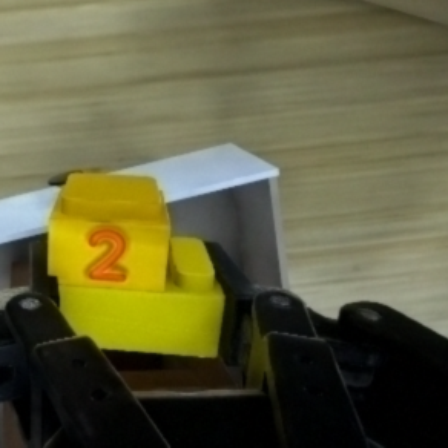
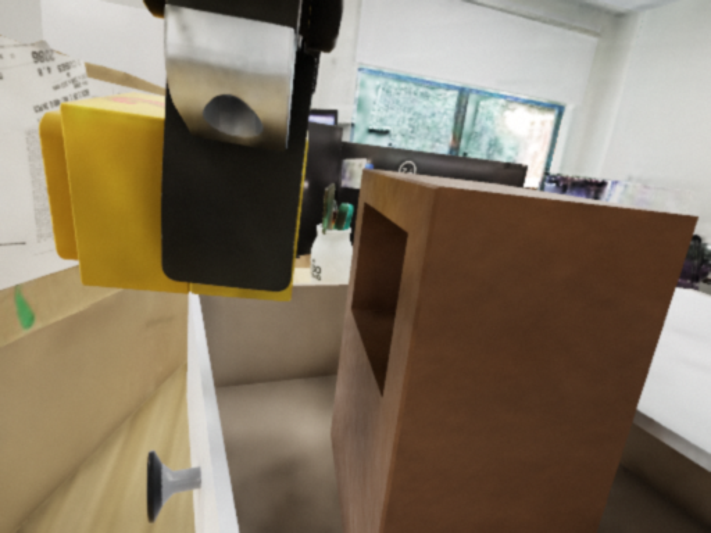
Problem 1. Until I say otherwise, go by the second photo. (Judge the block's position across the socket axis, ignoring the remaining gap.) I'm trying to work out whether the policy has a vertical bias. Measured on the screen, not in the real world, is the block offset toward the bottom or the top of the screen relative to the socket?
Top

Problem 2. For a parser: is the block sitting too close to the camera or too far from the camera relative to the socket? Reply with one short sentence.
It is too close to the camera.

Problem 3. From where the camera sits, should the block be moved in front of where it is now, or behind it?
behind
